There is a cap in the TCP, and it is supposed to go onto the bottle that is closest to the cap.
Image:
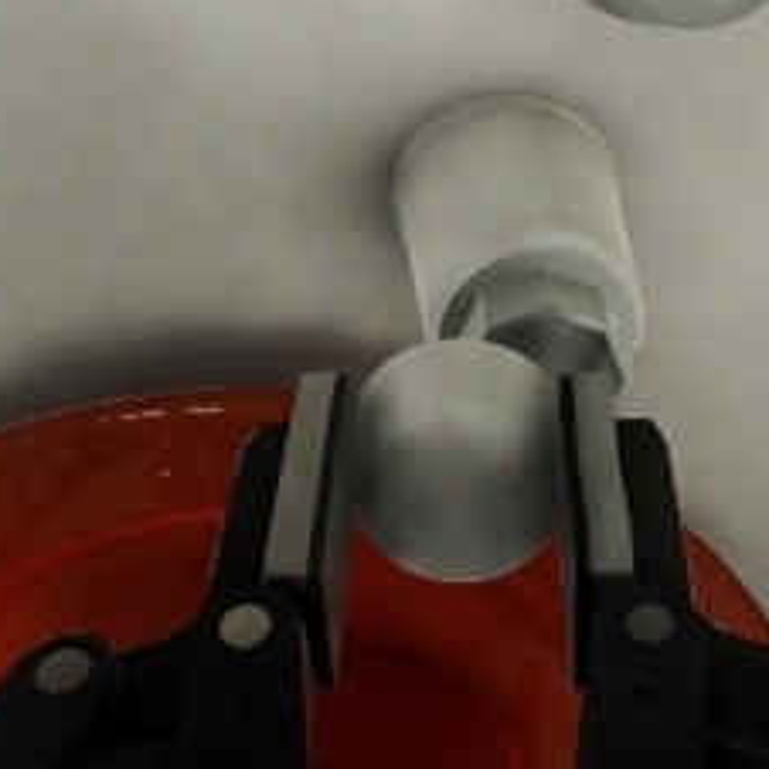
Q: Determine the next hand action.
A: Swing the cap's rear end 5 degrees to the right and 4 degrees further from the camera, pivoting on its leading end. Move the cap 14 mm to the right. Then guide it straight on.
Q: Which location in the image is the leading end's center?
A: [460, 437]
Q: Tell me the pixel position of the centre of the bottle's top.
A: [548, 381]
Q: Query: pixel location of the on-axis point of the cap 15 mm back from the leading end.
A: [458, 501]
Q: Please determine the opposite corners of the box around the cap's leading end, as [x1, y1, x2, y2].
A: [349, 339, 572, 530]
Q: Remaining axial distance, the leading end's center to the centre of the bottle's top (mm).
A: 11 mm
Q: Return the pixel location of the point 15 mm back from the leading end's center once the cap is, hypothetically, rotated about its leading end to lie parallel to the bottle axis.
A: [468, 506]
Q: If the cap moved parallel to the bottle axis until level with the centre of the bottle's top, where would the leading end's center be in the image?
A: [456, 394]
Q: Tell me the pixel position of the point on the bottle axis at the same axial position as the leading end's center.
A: [557, 424]
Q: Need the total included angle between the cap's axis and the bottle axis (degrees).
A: 6 degrees
